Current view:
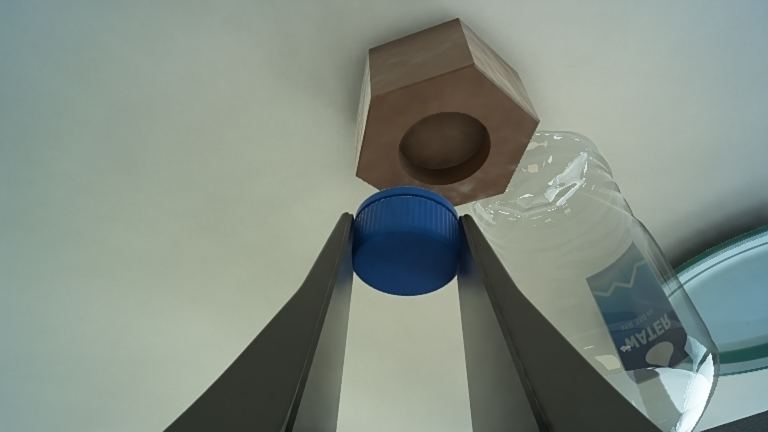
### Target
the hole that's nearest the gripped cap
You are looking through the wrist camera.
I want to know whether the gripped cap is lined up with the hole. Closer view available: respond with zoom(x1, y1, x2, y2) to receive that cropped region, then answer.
zoom(270, 60, 540, 330)
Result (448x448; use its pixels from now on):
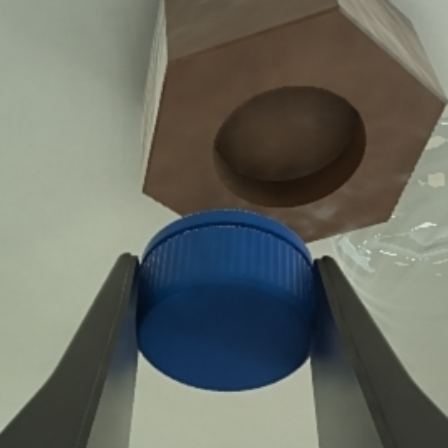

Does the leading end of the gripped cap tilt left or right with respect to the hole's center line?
Right

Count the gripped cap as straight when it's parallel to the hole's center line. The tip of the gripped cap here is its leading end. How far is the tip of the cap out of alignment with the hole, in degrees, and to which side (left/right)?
6 degrees, right

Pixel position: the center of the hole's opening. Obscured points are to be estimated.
(289, 151)

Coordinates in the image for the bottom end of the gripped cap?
(226, 273)

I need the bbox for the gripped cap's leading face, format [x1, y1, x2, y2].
[140, 208, 314, 328]

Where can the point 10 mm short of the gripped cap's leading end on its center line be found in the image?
(225, 317)

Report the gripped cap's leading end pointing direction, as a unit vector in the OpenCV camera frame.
[0.06, -0.71, 0.70]

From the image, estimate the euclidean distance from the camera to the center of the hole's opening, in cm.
16.5 cm

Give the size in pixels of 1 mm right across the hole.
5.0

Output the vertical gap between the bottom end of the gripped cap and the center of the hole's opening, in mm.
33.4 mm

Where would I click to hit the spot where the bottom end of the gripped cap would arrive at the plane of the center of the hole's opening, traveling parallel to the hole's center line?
(213, 153)

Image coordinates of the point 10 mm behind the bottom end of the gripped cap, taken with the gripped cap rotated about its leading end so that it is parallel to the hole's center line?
(231, 317)
